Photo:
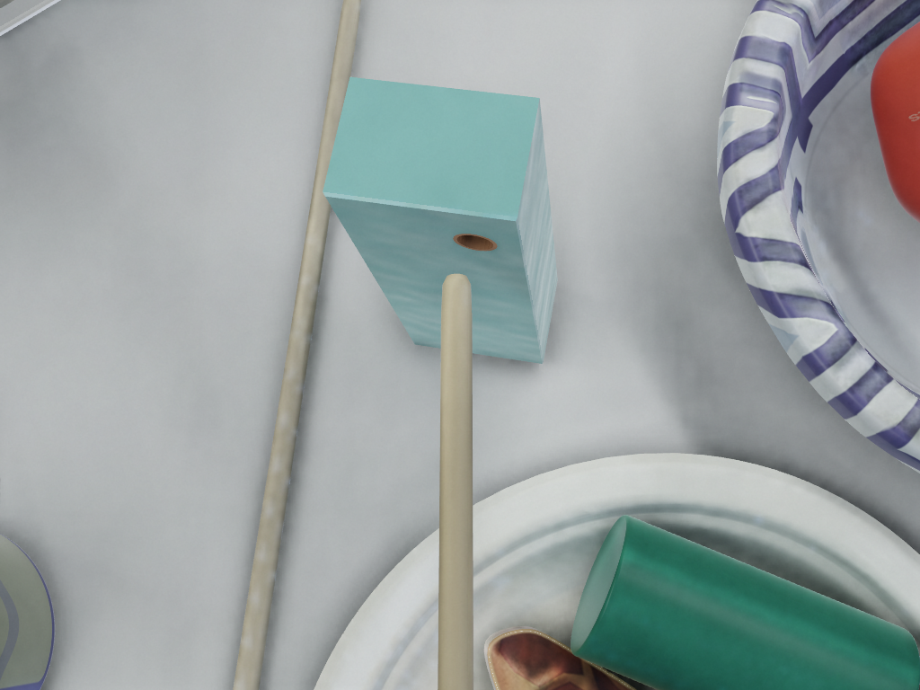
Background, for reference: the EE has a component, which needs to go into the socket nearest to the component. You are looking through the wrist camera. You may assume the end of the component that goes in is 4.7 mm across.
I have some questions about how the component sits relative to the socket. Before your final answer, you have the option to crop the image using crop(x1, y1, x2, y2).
crop(310, 210, 620, 520)
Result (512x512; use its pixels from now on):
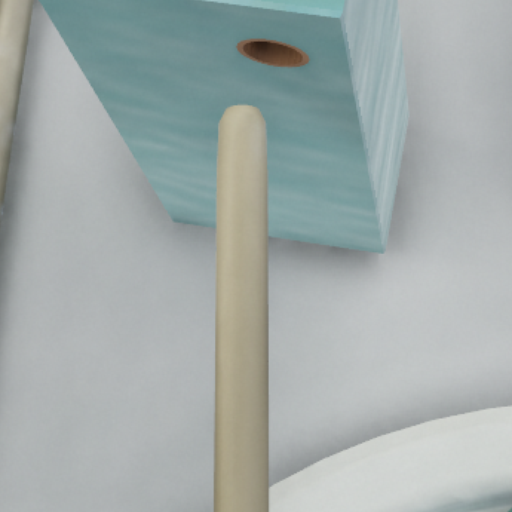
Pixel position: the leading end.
(242, 111)
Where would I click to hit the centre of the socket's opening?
(272, 53)
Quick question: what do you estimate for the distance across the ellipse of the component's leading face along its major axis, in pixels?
47 px
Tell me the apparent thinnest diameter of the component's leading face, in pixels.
18 px
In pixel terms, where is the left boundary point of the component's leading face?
(218, 110)
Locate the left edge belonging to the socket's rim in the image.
(242, 47)
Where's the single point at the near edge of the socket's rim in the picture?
(275, 42)
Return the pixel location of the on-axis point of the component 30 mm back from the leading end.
(241, 425)
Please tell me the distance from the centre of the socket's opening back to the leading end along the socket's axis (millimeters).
7.3 mm
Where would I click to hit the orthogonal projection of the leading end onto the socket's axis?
(259, 123)
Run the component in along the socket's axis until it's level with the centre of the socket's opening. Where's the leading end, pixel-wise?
(256, 40)
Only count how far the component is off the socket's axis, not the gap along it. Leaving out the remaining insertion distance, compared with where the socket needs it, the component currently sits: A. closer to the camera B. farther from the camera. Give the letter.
A
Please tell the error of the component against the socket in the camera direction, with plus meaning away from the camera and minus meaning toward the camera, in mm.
-2.7 mm
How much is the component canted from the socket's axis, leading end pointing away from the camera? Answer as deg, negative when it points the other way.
5
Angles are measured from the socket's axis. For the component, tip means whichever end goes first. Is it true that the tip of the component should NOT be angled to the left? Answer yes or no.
yes
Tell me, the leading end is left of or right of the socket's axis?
left
